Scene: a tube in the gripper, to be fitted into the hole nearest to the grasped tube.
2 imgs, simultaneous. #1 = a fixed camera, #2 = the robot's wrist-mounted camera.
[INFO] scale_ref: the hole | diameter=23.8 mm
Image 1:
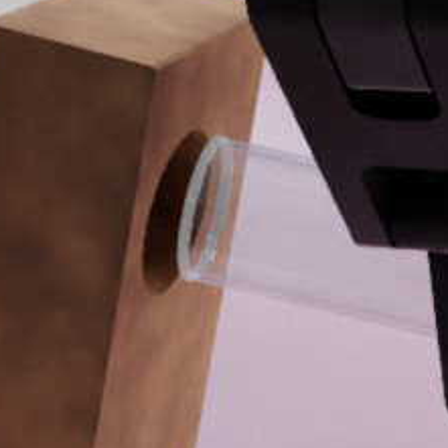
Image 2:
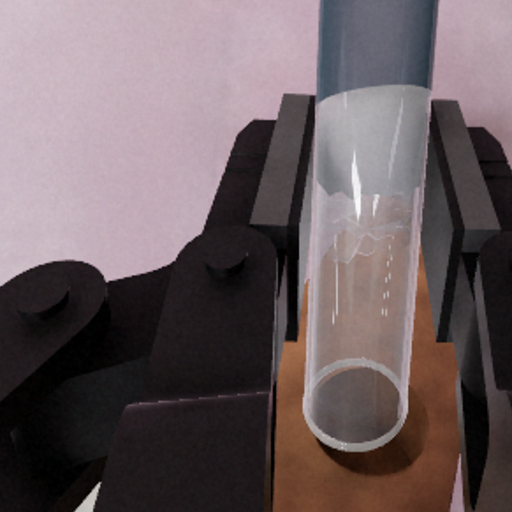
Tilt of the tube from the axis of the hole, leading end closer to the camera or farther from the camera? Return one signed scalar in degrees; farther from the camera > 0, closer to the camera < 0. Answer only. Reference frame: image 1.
-5
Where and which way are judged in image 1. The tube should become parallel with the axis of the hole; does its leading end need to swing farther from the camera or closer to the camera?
farther
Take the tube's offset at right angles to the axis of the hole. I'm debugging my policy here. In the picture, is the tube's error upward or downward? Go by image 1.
Upward
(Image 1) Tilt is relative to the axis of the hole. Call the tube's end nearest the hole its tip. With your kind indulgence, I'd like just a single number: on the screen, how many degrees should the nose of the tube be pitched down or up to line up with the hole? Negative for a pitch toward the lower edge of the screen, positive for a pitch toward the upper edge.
+2°
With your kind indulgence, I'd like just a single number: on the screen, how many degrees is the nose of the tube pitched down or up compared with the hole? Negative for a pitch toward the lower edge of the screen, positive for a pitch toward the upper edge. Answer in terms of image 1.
-2°
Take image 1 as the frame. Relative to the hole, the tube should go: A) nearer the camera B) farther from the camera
A
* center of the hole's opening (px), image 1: (177, 212)
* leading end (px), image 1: (200, 206)
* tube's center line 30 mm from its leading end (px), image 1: (408, 255)
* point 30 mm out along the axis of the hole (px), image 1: (380, 269)
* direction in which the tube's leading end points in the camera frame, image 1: [-0.95, -0.22, 0.22]
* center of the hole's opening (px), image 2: (370, 416)
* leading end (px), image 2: (355, 404)
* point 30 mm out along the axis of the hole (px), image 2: (393, 285)
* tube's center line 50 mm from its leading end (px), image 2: (369, 172)
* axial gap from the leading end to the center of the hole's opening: 2.0 mm
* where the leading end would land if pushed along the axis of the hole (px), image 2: (354, 413)
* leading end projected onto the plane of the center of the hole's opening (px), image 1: (186, 203)
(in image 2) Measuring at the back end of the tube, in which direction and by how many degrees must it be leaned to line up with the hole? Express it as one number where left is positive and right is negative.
-5°
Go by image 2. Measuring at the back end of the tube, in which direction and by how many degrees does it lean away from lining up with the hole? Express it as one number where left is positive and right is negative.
+5°
